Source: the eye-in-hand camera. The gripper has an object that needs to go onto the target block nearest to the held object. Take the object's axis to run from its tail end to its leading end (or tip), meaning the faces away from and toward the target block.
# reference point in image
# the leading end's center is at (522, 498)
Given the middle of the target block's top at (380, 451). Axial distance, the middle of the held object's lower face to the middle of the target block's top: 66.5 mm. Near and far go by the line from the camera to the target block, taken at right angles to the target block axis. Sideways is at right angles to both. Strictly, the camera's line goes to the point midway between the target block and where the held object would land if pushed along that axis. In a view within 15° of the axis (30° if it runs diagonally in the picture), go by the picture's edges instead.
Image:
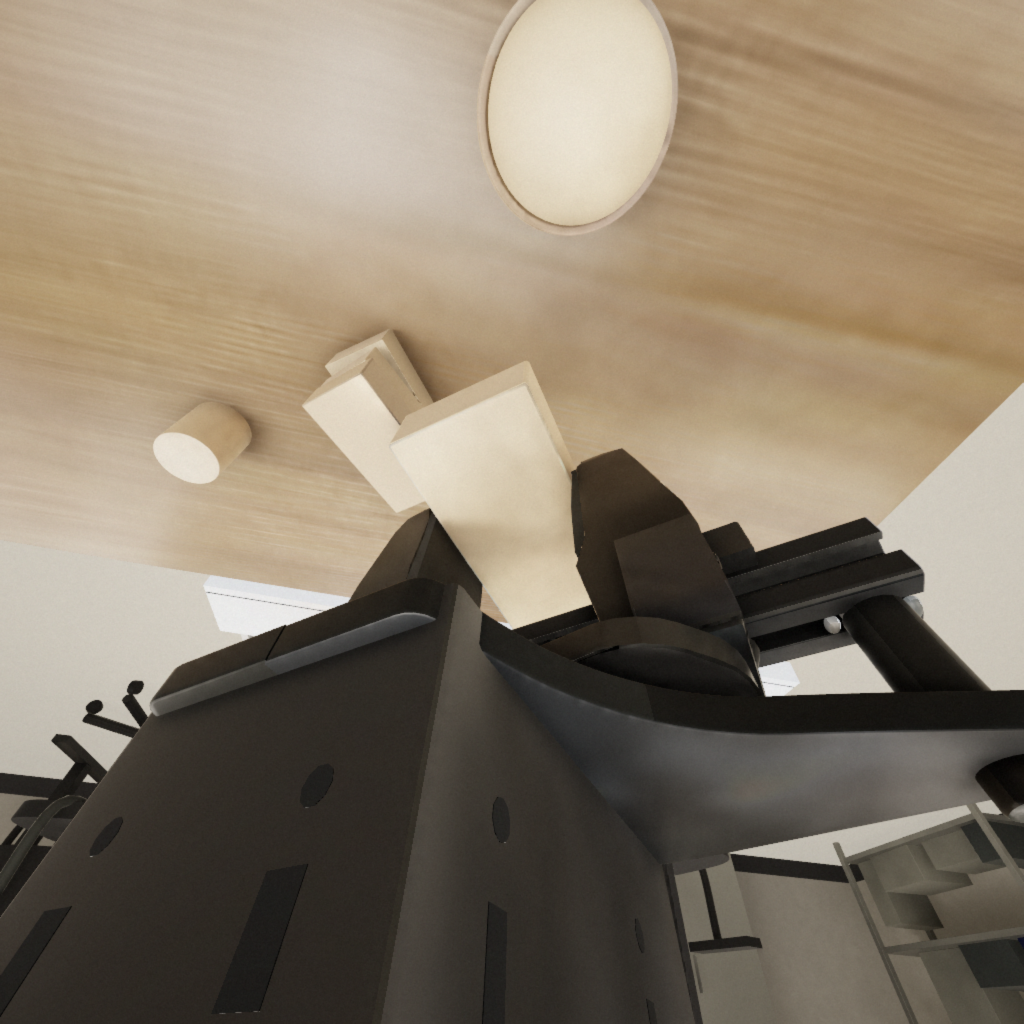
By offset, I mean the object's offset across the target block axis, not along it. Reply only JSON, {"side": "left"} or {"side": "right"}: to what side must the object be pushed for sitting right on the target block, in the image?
{"side": "left"}

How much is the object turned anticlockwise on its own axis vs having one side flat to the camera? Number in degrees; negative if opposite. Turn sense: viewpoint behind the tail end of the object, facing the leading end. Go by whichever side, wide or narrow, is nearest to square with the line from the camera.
26.3

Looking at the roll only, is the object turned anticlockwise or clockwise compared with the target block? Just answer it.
clockwise

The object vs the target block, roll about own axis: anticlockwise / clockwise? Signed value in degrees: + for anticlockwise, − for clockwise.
-1.9

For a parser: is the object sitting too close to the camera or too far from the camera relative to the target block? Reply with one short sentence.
It is too close to the camera.

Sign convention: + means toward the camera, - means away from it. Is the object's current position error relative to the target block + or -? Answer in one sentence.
The error is +.

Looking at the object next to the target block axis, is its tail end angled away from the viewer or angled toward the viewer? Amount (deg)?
4.9° toward

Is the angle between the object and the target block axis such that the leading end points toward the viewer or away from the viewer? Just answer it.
away

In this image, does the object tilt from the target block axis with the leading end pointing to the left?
no

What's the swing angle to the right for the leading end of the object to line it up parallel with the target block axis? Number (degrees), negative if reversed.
-2.0

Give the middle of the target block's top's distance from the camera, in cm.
18.9 cm

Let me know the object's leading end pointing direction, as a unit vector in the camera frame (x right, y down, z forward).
[0.04, -0.57, 0.82]

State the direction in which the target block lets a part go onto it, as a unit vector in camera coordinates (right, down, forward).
[0.04, -0.64, 0.77]

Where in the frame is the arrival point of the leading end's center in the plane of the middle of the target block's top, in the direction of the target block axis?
(525, 384)

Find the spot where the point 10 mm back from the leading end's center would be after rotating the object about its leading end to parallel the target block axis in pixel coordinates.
(521, 525)

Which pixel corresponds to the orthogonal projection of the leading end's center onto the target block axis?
(319, 572)
